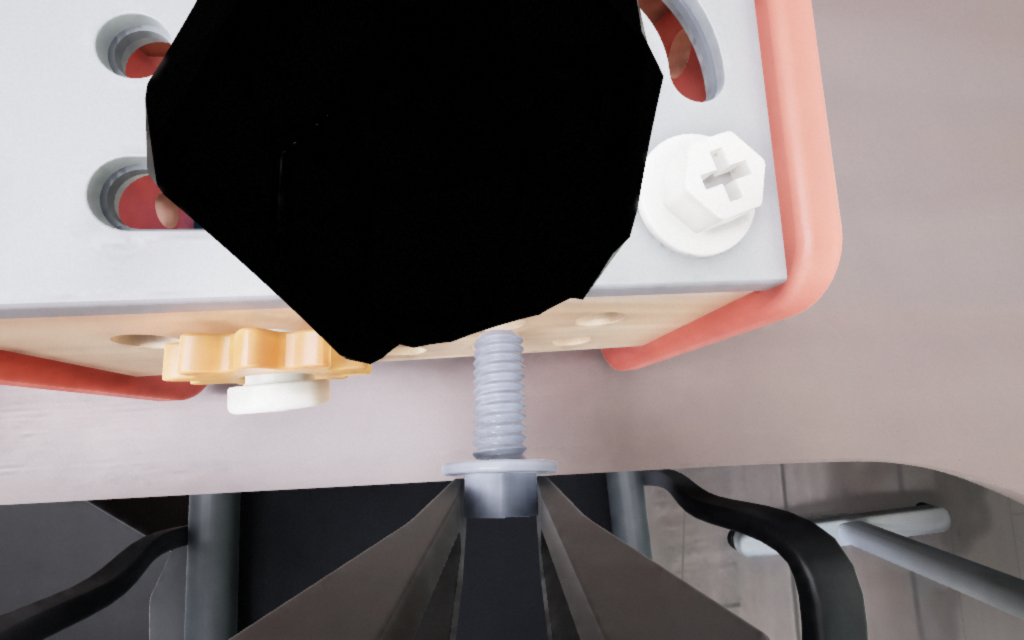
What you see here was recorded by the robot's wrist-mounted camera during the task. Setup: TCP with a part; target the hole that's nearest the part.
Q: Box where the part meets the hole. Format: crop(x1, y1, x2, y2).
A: crop(370, 270, 680, 580)
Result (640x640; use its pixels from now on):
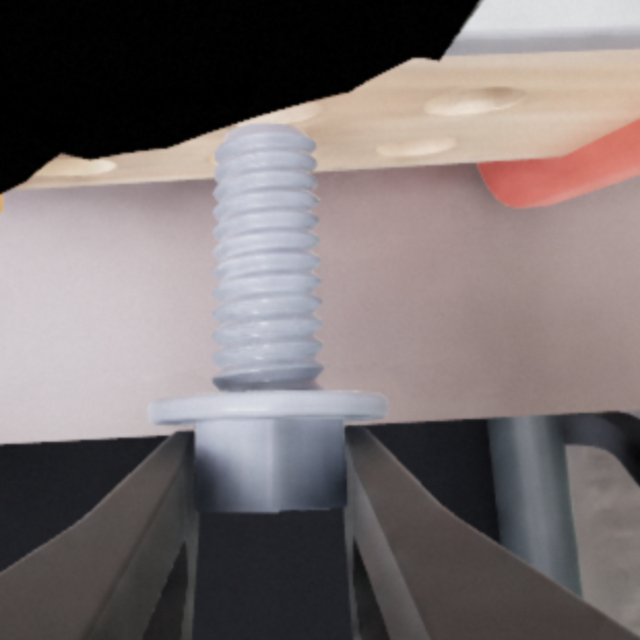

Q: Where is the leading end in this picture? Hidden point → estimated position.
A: (268, 137)

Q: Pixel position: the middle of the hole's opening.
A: (267, 113)

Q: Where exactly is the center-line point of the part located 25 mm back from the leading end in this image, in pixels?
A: (270, 299)

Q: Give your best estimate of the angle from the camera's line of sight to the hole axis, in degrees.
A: 75

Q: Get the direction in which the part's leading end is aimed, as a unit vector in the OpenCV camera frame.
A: [-0.03, -0.92, 0.38]

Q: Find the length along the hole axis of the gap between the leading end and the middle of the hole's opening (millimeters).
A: 5

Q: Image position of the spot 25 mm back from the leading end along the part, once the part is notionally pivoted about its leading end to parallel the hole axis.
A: (281, 301)

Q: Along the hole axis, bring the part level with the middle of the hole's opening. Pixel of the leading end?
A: (265, 106)

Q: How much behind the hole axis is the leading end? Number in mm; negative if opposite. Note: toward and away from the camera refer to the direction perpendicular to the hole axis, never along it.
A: -4

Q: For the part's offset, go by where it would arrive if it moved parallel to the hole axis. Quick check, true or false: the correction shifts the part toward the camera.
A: False

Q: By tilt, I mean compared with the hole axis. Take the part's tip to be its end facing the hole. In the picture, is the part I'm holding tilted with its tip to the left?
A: No

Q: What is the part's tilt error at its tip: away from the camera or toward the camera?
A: The tip is off by 7° away from the camera.
